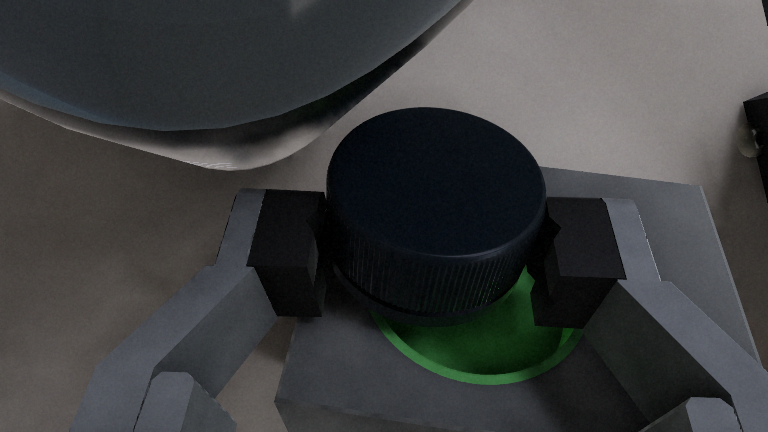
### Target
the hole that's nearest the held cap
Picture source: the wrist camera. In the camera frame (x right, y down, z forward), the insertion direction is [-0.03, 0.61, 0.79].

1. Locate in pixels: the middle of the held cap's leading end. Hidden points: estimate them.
[425, 239]

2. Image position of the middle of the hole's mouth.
[474, 270]

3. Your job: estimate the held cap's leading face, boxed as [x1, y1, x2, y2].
[327, 172, 522, 326]

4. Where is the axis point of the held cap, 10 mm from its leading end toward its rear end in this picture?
[431, 206]

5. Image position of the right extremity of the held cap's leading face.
[522, 264]

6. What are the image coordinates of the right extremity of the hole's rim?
[582, 298]

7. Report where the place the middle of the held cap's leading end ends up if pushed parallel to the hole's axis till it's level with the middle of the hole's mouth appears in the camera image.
[423, 251]

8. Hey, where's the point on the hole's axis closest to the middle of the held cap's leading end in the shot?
[478, 259]

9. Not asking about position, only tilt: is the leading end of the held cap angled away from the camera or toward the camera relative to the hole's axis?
Toward

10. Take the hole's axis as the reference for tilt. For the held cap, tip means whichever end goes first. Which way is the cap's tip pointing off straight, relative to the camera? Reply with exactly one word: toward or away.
toward

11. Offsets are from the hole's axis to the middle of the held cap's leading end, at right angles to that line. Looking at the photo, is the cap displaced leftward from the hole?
Yes

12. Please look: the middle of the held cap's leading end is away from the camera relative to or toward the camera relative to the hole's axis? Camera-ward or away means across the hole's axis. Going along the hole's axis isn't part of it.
Away

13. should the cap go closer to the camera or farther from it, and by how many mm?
closer to the camera, 1.3 mm
